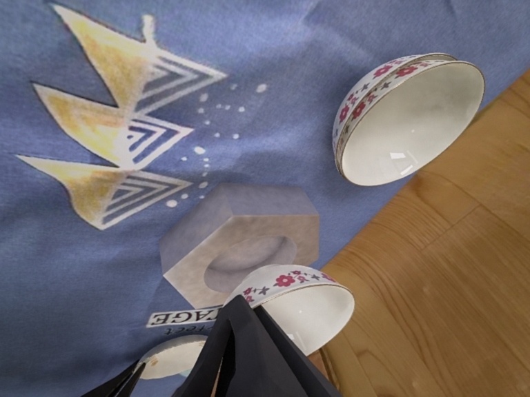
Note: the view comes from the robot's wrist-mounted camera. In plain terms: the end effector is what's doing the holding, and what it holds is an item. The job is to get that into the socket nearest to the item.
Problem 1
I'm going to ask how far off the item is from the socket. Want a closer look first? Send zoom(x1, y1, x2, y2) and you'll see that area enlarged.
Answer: zoom(90, 117, 370, 397)
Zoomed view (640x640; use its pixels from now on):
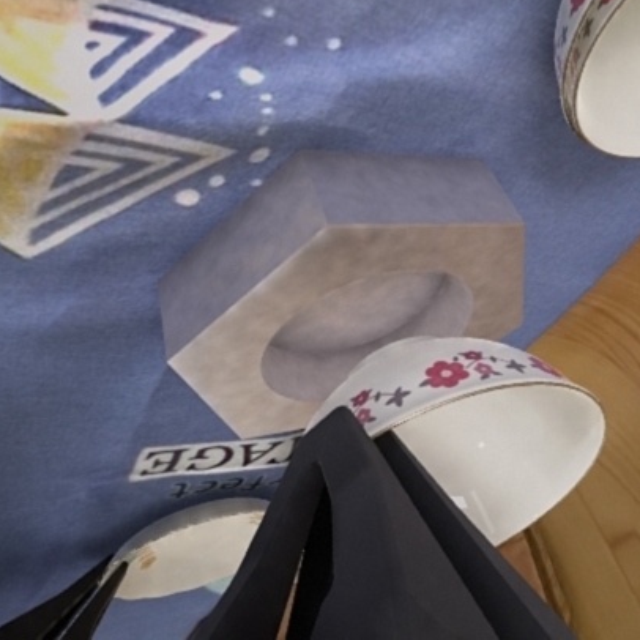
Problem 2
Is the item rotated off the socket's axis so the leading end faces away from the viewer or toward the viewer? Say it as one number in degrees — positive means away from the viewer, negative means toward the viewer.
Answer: +8
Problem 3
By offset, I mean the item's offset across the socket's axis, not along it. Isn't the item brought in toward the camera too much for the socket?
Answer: Yes
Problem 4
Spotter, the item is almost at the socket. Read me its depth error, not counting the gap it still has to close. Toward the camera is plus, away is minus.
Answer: +33 mm
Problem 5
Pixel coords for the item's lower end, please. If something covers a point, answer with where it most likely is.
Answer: (402, 379)
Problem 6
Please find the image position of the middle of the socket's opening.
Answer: (372, 341)
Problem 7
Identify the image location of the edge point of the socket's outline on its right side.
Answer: (473, 300)
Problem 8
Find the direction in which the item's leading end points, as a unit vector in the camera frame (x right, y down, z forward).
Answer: [-0.33, -0.58, 0.74]
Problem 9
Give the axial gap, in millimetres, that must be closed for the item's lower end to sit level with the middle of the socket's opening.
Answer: 33 mm
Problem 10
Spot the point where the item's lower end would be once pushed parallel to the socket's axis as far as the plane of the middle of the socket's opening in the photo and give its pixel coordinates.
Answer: (368, 292)
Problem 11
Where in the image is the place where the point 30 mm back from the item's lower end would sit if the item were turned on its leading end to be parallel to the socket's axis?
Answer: (440, 477)
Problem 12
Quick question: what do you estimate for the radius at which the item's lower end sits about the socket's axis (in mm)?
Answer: 33 mm
